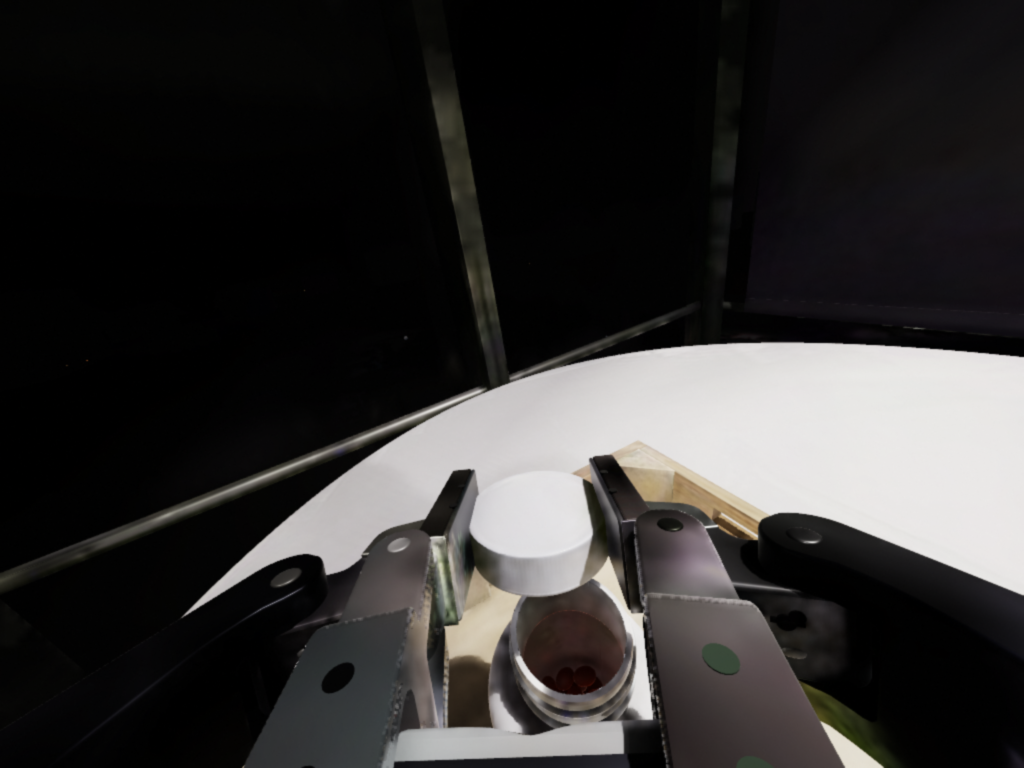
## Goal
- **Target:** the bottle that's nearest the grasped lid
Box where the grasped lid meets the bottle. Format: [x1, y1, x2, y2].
[480, 390, 840, 750]
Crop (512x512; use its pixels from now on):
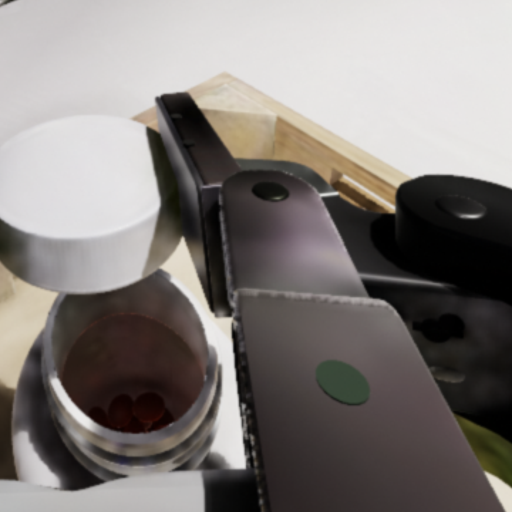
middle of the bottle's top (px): (126, 337)
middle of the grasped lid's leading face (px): (85, 212)
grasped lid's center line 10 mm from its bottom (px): (79, 169)
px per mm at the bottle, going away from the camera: 5.3
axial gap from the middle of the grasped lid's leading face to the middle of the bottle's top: 23 mm
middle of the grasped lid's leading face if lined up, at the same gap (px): (118, 261)

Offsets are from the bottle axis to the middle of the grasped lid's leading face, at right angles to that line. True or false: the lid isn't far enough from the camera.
False

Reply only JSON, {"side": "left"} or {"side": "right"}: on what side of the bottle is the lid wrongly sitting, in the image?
{"side": "left"}

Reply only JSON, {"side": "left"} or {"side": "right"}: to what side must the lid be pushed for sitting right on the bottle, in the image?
{"side": "right"}

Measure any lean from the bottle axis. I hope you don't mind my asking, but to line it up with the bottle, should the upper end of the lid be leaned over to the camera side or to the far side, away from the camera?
Camera side

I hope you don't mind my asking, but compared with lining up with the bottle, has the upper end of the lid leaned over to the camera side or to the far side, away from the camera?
Far side
